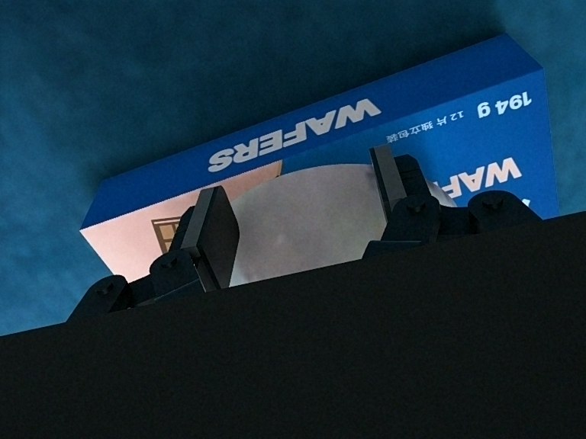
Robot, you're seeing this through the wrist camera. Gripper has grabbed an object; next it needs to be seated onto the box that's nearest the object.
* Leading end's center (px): (330,256)
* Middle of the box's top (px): (328,238)
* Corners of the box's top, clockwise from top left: (77,230), (544,65), (566,245), (177,358)
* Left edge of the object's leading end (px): (199,274)
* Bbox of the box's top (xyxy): [77, 65, 566, 358]
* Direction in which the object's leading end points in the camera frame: [-0.08, -0.78, 0.62]
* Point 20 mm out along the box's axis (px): (331,265)
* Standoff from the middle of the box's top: 20.3 mm
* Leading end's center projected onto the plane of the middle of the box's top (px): (326,229)
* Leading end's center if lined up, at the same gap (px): (331,266)
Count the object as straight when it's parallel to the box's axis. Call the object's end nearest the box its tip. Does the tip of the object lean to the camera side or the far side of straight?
It leans to the camera side, by 16°.
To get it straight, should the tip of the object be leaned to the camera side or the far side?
Lean it 16° to the far side.
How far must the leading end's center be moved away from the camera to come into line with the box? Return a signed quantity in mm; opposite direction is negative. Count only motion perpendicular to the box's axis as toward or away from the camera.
+5.5
